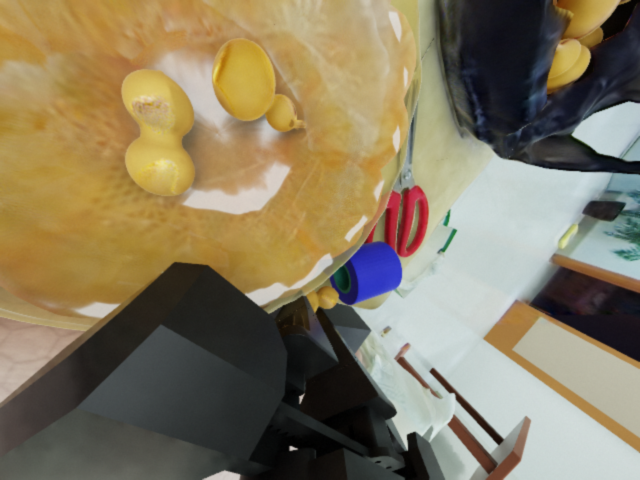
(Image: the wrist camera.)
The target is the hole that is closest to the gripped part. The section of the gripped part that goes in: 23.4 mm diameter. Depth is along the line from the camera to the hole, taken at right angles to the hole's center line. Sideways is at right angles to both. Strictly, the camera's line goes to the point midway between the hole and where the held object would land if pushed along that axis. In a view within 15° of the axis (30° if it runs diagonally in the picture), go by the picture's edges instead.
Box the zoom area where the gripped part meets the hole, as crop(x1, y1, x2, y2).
crop(300, 240, 400, 340)
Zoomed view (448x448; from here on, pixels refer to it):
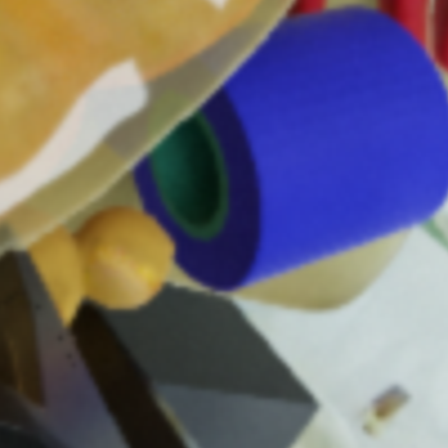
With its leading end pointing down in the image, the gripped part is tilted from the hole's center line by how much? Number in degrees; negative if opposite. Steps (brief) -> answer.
Leading end at (172, 246)
20 mm back along its center line: (71, 265)
If it were straight, that would be at (80, 275)
The difference has a component of 10.5 px up in the image
At about 5.59 px/mm, that's 10.5 / 5.59 = 1.9 mm
Its rear end leans asin(1.9 / 20) = 5° that way, so its leading end points down in the image
Answer: 5
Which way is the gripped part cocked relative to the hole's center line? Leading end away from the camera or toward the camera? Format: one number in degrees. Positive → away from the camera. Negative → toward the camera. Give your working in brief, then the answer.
If it were straight, the gripped part would be seen about 64° from end-on
It's seen about 78° from end-on
Its rear end leans 78 - 64 = 14° away from the camera, so its leading end points toward the camera
Answer: -14
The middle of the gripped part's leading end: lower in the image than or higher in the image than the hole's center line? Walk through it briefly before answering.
Leading end at (172, 246), hole at (184, 165)
Gap along the axis ≈ 10.2 mm
Pushed straight in, it lands at (216, 232)
Its miss has a component of 73.4 px down in the image
Scale that way ≈ 5.08 px/mm
Offset = 73.4 / 5.08 = 14.4 mm
Answer: lower
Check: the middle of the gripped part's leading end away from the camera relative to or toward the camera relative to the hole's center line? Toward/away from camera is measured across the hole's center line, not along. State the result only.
toward
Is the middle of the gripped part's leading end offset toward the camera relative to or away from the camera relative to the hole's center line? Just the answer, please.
toward
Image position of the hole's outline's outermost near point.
(214, 153)
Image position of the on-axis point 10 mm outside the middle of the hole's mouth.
(143, 176)
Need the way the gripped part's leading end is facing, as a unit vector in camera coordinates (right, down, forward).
[0.98, -0.14, 0.15]
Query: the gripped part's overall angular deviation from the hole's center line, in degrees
16 degrees
